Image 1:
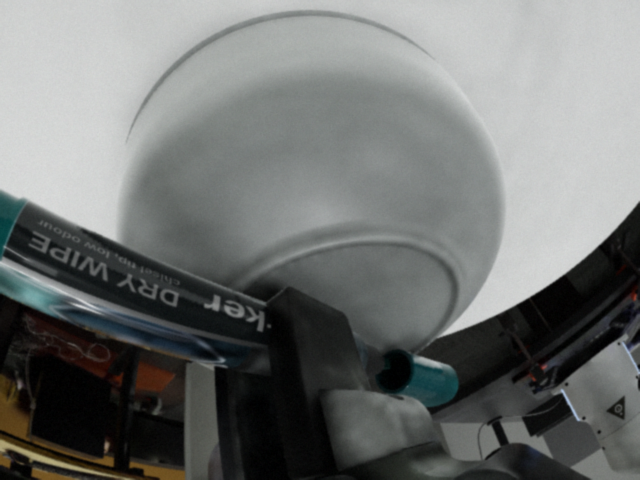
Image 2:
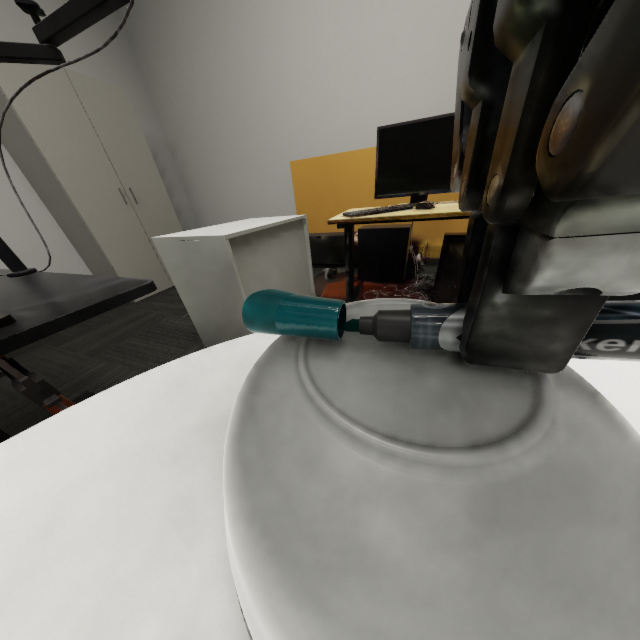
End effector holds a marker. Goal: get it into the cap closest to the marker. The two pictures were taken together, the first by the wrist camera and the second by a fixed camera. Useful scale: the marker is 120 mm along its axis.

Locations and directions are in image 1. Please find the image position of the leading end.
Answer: (386, 364)
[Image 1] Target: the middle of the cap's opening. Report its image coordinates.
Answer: (393, 371)
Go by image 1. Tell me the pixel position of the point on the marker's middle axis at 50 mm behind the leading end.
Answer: (282, 342)
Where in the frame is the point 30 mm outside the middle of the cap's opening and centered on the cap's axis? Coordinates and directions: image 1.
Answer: (338, 351)
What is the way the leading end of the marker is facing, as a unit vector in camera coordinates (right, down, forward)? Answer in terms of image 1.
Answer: [0.64, 0.40, 0.66]
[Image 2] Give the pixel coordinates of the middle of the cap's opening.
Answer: (342, 320)
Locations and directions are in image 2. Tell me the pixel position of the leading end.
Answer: (345, 325)
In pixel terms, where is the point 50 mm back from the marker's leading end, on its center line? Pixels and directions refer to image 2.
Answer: (500, 329)
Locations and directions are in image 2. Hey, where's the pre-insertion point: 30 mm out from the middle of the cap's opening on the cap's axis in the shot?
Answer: (426, 330)
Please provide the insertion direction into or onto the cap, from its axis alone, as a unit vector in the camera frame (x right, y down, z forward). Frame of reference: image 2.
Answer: [-0.94, -0.11, 0.31]
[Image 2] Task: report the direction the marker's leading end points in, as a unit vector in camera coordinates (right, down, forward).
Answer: [-0.92, -0.01, 0.39]
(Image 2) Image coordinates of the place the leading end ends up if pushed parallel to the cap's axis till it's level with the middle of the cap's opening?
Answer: (343, 325)
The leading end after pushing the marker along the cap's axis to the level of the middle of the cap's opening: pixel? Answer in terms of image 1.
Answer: (387, 365)
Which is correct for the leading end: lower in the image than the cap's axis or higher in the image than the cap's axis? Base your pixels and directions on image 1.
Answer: higher
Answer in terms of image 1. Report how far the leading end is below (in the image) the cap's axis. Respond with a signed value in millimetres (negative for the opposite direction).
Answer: -1.3
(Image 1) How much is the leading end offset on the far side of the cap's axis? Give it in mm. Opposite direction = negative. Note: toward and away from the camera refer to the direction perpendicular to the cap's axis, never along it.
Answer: 3.3
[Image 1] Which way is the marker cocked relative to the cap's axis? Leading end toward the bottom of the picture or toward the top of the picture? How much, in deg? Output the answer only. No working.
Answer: up, 5 deg
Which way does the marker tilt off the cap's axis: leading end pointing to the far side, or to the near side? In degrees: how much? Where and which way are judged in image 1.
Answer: far side, 5 deg
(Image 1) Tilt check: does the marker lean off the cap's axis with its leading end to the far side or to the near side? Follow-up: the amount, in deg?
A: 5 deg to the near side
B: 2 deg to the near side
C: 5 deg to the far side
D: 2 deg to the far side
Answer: C
